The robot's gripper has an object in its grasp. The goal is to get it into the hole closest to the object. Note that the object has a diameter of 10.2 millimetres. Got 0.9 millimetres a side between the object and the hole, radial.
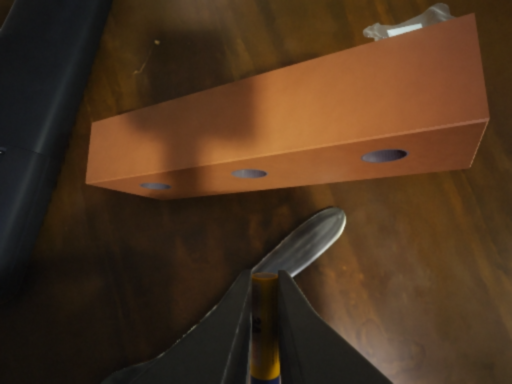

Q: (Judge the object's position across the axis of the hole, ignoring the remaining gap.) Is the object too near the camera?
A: No

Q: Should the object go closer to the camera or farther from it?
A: Closer

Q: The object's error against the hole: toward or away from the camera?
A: Away

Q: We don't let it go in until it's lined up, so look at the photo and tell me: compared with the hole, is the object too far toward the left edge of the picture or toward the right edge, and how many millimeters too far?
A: Toward the right edge, 5.3 mm

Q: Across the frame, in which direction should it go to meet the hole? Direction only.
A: left

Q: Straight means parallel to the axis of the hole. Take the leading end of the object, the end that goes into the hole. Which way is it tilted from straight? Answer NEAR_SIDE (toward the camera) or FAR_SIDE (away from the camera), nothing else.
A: NEAR_SIDE

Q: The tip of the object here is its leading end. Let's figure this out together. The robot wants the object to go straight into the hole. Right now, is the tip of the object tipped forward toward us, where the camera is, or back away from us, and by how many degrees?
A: Forward toward us, 10 degrees.
